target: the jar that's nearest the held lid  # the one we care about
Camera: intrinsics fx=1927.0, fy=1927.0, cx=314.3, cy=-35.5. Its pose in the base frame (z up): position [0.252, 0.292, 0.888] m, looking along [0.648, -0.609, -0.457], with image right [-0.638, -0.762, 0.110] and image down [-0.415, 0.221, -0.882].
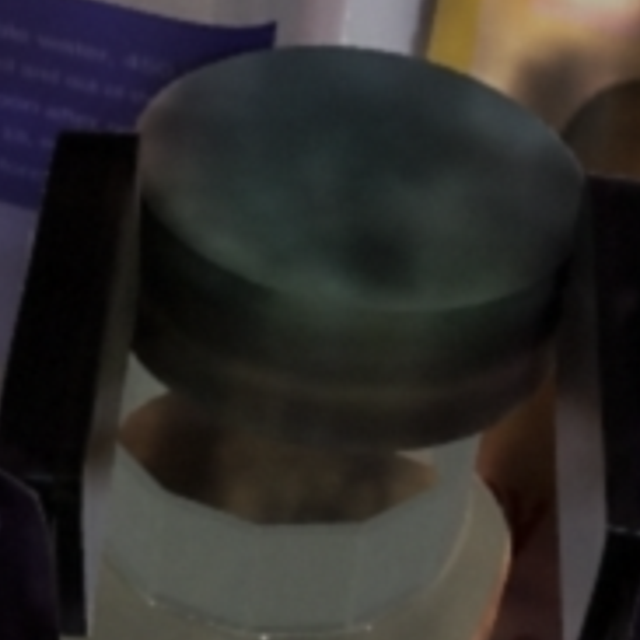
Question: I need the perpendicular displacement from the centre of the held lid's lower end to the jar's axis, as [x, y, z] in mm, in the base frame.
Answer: [0.3, 5.0, 0.0]

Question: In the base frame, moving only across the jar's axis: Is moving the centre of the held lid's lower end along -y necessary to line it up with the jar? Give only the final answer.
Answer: no

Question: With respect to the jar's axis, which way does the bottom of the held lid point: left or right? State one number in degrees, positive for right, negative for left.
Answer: -1.1

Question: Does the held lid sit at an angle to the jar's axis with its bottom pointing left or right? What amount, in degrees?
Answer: left, 1.1°

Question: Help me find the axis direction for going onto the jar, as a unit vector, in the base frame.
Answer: [0.00, 0.00, -1.00]

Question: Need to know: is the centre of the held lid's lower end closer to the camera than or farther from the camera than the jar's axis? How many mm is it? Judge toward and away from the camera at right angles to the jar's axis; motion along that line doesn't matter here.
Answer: farther, 3 mm

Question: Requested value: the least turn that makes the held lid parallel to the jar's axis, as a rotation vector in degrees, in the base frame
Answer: [-1, 0, 0]

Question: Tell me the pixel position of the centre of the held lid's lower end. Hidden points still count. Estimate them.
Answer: (336, 296)

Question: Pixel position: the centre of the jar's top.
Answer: (283, 394)

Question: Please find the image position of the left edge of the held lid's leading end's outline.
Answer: (107, 260)

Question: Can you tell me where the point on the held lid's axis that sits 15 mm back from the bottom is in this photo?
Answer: (358, 167)

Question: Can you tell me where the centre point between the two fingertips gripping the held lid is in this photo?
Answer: (353, 222)

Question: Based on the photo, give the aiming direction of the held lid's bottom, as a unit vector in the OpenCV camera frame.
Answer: [-0.13, 0.88, 0.45]

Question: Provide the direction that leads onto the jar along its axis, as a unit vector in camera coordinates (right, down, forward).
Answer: [-0.11, 0.88, 0.46]

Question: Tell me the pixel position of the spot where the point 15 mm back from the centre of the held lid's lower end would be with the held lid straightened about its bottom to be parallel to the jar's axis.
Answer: (354, 167)

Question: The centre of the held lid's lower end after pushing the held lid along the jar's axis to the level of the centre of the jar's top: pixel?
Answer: (324, 378)
